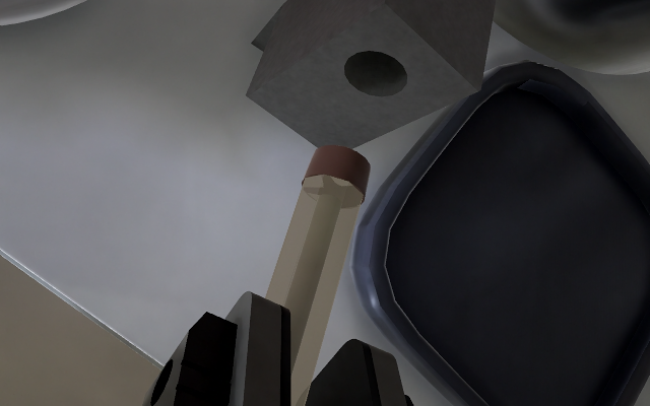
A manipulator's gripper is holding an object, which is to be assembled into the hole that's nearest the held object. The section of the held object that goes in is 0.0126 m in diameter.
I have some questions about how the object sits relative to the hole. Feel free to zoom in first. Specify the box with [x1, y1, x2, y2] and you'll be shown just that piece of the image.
[140, 6, 540, 406]
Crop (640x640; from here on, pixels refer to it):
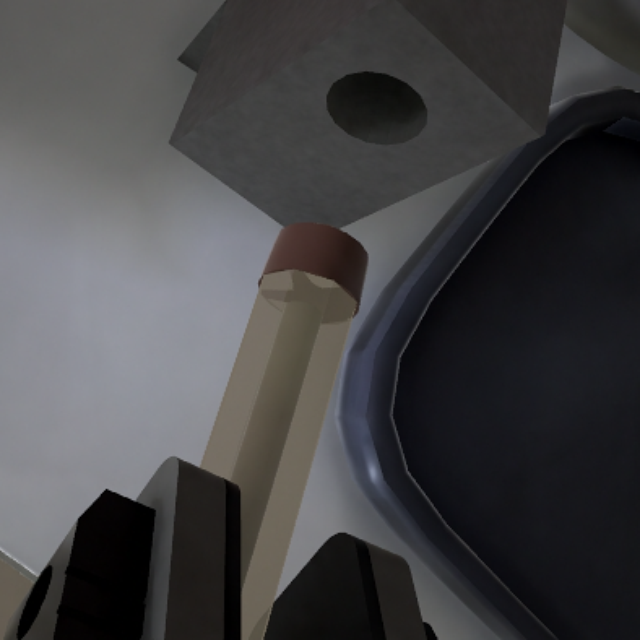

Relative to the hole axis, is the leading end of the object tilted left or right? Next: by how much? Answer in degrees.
Right, 1°

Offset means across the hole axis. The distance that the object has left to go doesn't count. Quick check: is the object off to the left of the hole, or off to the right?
It's off to the left.

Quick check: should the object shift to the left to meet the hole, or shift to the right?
It should shift to the right.

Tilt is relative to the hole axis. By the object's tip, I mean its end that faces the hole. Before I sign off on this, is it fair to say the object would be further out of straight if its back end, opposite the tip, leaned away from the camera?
Yes

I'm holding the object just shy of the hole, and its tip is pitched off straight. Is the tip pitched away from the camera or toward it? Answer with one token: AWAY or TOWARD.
TOWARD

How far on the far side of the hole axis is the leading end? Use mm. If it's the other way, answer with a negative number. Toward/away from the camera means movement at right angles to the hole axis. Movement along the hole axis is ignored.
-3
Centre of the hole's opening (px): (376, 109)
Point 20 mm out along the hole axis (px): (344, 221)
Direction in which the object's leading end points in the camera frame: [0.26, -0.85, 0.46]
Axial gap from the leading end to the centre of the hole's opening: 25 mm
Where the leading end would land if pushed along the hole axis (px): (368, 93)
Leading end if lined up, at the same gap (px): (335, 252)
